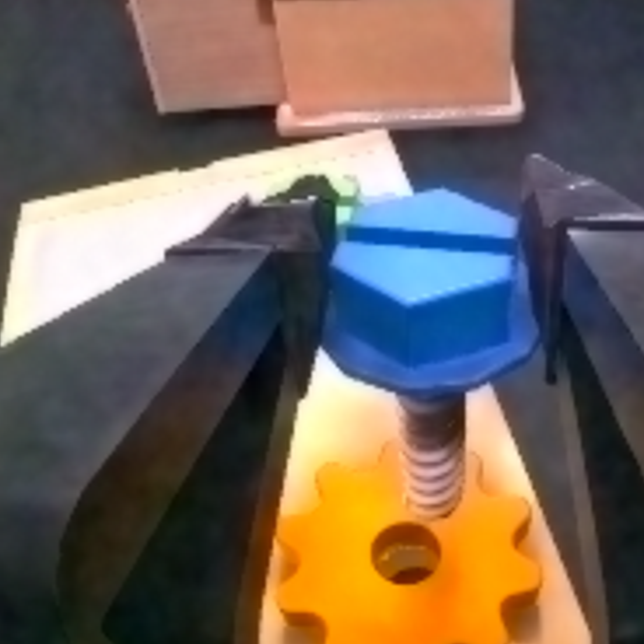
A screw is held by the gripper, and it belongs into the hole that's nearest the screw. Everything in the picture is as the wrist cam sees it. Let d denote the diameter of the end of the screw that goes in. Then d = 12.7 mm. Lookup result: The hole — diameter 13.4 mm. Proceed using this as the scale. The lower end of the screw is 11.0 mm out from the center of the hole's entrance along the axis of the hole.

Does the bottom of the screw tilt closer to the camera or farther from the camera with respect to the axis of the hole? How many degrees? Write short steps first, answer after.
Bottom at [433, 496]
50 mm back along its center line: [428, 289]
If it were straight, that would be at [427, 325]
The difference has a component of 37.6 px farther from the camera
At about 5.33 px/mm, that's 37.6 / 5.33 = 7.1 mm
Its upper end leans asin(7.1 / 50) = 8° that way, so its bottom points closer to the camera
Final answer: Closer, 8°
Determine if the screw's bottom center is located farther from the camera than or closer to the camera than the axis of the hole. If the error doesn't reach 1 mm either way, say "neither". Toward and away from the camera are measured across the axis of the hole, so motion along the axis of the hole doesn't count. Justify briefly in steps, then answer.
Bottom at [433, 496], hole at [405, 553]
Gap along the axis ≈ 11.0 mm
Pushed straight in, it lands at [434, 522]
Its miss has a component of 29.1 px farther from the camera
Scale that way ≈ 4.53 px/mm
Offset = 29.1 / 4.53 = 6.4 mm
Final answer: Farther
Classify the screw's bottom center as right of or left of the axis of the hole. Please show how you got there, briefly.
Bottom at [433, 496], hole at [405, 553]
Gap along the axis ≈ 11.0 mm
Pushed straight in, it lands at [434, 522]
Its miss has a component of 31.3 px right
Scale that way ≈ 5.13 px/mm
Offset = 31.3 / 5.13 = 6.1 mm
Final answer: Right
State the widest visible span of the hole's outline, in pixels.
70 px
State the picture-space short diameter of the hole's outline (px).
62 px
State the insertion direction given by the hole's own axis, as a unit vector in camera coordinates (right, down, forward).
[0.06, 0.73, 0.68]
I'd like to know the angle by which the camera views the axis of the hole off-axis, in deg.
24°
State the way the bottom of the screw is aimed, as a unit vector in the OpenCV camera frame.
[0.05, 0.82, 0.57]
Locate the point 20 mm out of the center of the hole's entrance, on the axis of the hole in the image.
[400, 507]
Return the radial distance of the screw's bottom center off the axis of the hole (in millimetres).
8.9 mm
